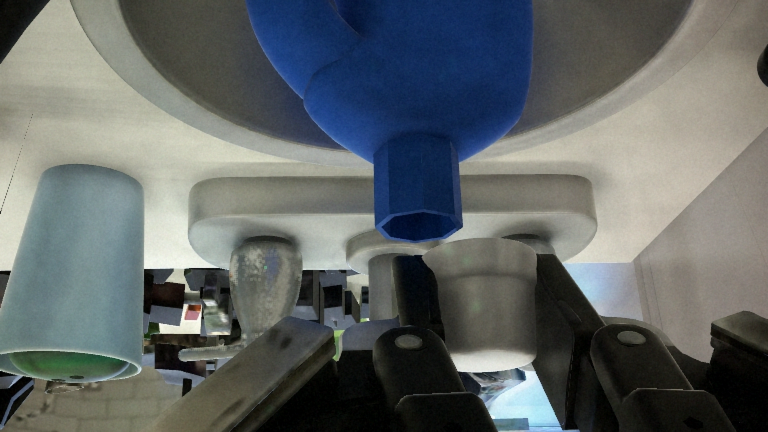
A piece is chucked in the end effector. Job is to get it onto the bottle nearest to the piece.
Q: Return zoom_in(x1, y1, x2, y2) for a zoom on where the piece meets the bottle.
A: zoom_in(290, 130, 590, 430)
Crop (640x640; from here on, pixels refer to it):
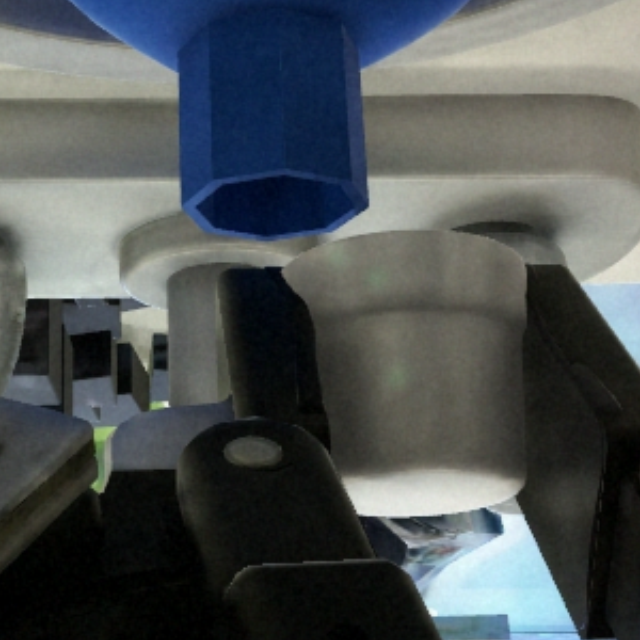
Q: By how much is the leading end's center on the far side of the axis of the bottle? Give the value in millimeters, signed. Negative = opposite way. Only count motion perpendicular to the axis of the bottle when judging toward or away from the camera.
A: -2.2
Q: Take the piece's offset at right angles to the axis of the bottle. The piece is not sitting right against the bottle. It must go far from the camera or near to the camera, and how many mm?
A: Far from the camera, by 2.2 mm.
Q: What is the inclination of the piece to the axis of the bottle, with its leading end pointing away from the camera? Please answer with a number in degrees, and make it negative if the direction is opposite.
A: 0
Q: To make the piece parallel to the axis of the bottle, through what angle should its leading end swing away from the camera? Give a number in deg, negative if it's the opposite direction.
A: 0
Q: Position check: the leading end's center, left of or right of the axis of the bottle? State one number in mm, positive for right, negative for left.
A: 12.7
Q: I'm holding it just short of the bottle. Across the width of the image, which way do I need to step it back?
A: To the left.
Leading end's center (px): (400, 274)
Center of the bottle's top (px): (275, 207)
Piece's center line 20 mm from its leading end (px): (414, 465)
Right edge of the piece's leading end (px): (524, 268)
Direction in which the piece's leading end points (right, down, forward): [-0.02, -0.91, 0.41]
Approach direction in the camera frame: [-0.03, -0.92, 0.40]
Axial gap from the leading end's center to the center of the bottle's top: 9.2 mm
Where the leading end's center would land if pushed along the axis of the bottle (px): (393, 192)
